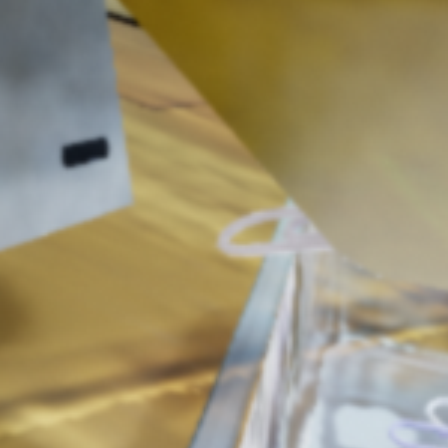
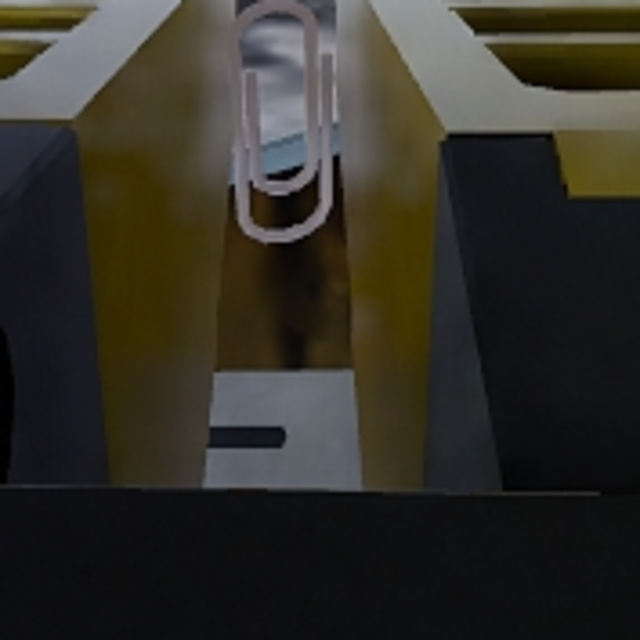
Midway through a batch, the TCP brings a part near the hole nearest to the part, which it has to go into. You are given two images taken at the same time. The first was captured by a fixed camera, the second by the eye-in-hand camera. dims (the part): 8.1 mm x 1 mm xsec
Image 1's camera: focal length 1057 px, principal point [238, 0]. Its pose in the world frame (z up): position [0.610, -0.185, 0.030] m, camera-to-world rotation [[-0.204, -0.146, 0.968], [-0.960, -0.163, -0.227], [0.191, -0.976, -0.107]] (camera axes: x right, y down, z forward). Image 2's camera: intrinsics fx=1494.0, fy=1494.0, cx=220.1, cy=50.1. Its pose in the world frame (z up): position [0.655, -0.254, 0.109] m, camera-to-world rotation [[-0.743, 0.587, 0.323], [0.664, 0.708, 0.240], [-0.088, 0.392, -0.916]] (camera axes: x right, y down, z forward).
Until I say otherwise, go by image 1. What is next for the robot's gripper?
Tilt the part's back end 5 deg to the far side, pivoting on its leading end. Roll it 16 deg clockwise, as seen from its back end. Move the part 0.0094 m toward the top of the picture and 0.0049 m to the far side. Then slide it straight in.
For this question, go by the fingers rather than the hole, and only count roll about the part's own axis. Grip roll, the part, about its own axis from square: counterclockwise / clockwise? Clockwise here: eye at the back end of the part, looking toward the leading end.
Counterclockwise
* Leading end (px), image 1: [220, 235]
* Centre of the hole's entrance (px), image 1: [86, 152]
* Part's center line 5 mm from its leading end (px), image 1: [268, 231]
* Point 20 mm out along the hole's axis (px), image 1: [260, 130]
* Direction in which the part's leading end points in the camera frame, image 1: [-0.86, 0.19, 0.47]
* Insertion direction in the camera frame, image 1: [-0.90, 0.16, 0.40]
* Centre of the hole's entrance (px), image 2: [235, 437]
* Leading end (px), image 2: [286, 239]
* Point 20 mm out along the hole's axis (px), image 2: [205, 305]
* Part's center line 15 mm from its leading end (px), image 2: [282, 125]
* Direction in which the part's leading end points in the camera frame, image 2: [0.05, 0.69, 0.72]
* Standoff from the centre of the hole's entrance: 0.0170 m
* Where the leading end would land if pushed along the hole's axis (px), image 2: [304, 352]
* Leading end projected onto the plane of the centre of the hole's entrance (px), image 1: [66, 248]
